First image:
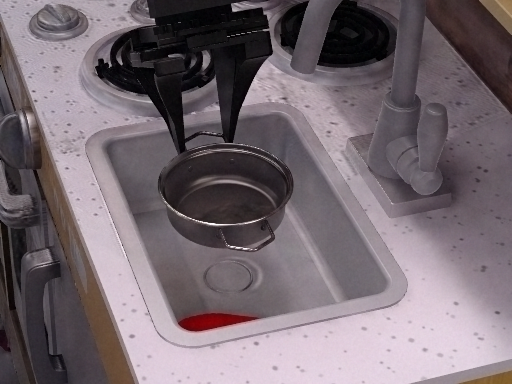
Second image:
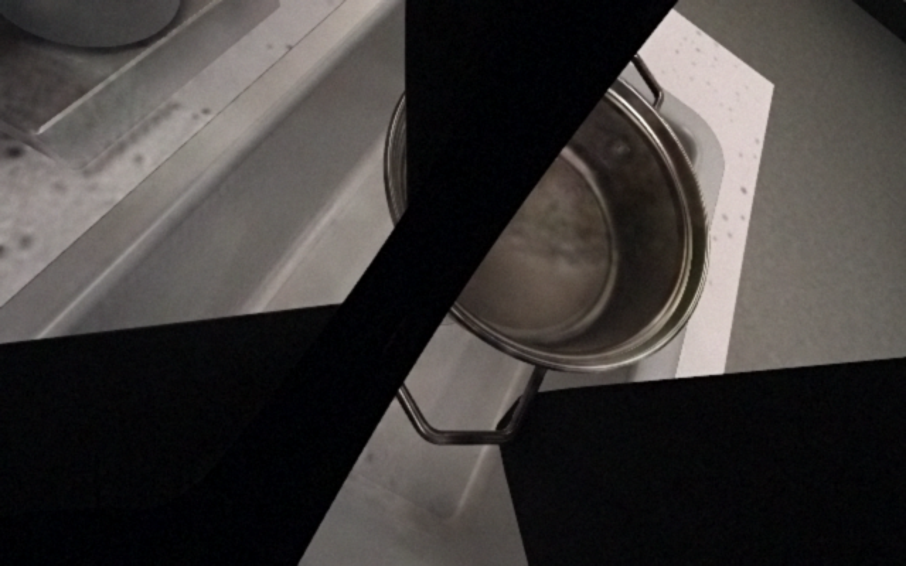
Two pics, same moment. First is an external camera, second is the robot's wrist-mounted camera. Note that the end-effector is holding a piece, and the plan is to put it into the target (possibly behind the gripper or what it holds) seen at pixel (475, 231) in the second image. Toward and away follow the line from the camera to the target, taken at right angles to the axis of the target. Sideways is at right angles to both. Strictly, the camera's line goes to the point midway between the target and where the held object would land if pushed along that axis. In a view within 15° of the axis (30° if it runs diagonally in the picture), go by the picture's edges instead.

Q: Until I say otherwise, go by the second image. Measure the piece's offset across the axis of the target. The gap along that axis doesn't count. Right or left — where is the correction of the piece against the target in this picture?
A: Left

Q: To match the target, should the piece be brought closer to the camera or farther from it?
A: Closer

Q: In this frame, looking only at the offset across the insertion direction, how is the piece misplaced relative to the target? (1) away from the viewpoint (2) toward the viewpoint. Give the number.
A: 1
